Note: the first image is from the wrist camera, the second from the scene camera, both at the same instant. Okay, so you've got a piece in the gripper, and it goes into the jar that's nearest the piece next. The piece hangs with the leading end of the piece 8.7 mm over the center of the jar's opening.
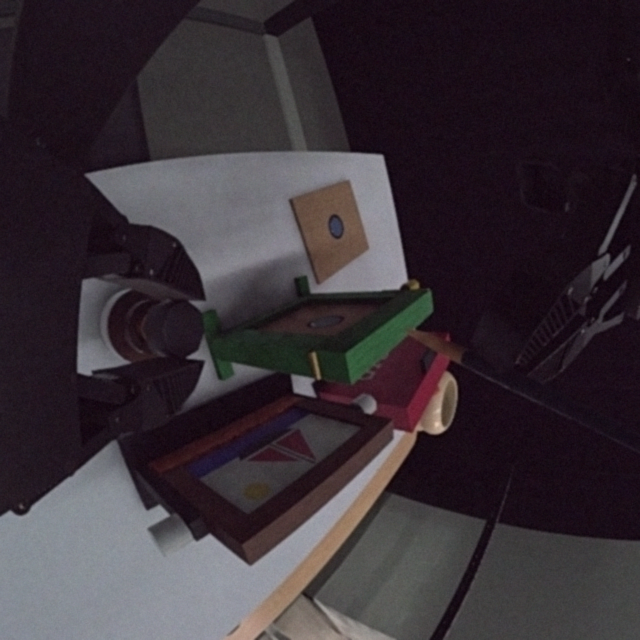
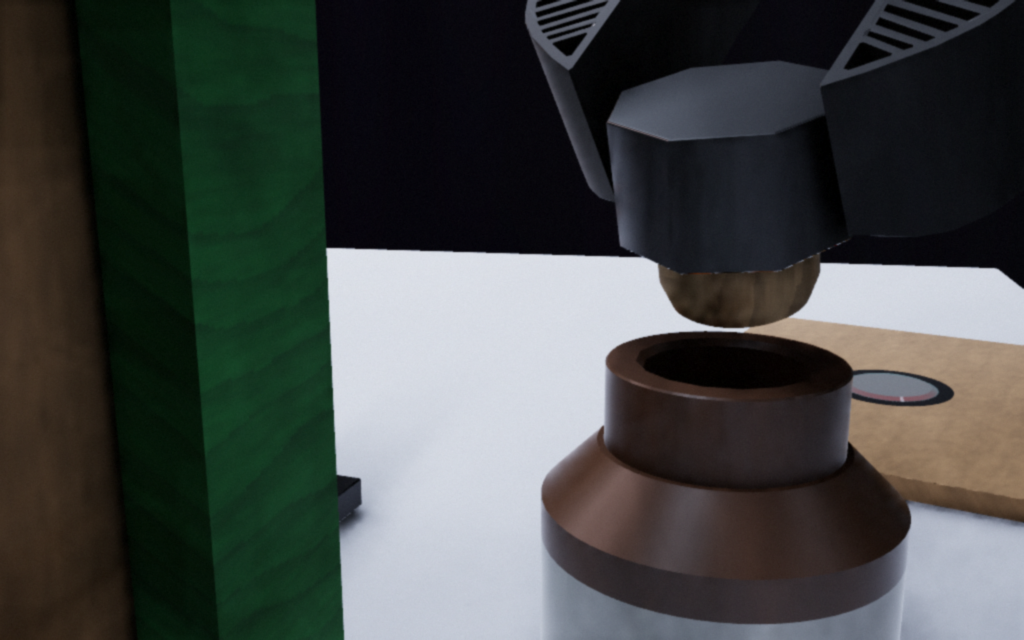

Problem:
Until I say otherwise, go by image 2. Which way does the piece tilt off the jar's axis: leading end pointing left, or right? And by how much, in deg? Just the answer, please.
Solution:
right, 5°

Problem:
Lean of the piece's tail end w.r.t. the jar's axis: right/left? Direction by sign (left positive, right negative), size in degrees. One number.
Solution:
+5

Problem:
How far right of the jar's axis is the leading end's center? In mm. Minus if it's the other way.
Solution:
+1.3

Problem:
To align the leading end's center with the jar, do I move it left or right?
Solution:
left

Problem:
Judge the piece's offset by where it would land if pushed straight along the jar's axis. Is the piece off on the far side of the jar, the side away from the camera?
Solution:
Yes

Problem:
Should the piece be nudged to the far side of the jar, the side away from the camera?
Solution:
No

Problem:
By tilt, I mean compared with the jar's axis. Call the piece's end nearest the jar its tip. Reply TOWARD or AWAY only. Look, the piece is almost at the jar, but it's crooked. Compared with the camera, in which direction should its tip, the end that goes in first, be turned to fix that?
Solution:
TOWARD

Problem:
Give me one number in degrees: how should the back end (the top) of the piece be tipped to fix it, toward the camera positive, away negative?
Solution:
-15°
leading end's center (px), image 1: (153, 327)
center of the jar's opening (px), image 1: (153, 327)
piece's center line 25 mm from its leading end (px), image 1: (180, 329)
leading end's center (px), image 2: (739, 296)
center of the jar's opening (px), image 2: (727, 361)
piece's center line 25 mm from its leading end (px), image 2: (730, 126)
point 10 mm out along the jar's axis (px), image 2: (730, 291)
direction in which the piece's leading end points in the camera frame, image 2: [0.15, 0.87, 0.46]
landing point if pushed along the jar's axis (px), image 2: (736, 355)
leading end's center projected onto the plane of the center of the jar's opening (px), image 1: (148, 327)

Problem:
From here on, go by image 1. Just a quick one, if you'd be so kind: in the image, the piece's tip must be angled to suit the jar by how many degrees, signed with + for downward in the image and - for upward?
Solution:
-2°
